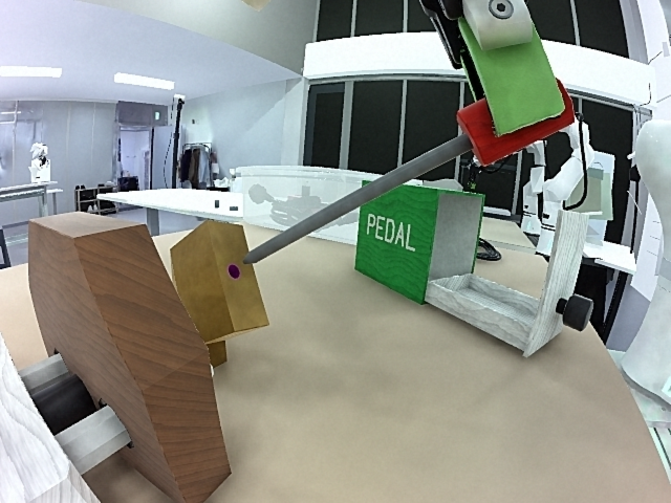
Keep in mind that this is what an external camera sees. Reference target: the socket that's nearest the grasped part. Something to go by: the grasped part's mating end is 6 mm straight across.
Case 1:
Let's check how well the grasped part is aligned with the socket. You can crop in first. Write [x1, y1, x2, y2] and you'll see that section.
[190, 220, 300, 330]
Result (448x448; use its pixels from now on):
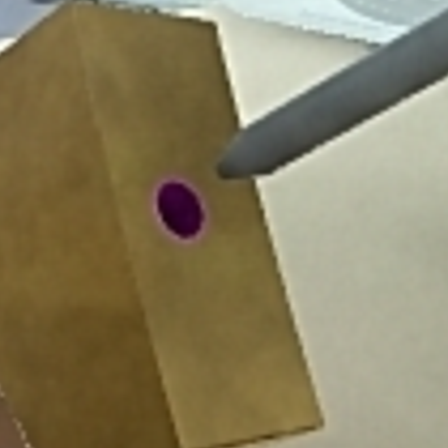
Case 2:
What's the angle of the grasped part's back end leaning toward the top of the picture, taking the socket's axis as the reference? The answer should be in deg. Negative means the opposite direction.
1
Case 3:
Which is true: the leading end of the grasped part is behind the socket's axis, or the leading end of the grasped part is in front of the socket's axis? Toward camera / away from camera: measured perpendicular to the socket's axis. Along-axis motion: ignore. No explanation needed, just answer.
behind
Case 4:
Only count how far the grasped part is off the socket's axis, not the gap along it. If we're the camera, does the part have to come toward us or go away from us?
toward us
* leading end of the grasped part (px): [221, 171]
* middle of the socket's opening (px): [180, 209]
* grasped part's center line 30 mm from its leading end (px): [419, 58]
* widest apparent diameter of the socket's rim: 60 px
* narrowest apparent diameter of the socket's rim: 41 px
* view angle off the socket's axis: 46 degrees
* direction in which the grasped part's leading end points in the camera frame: [-0.81, 0.40, 0.42]
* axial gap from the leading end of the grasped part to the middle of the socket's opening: 6.3 mm
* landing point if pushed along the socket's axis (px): [186, 191]
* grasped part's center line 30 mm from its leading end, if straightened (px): [419, 63]
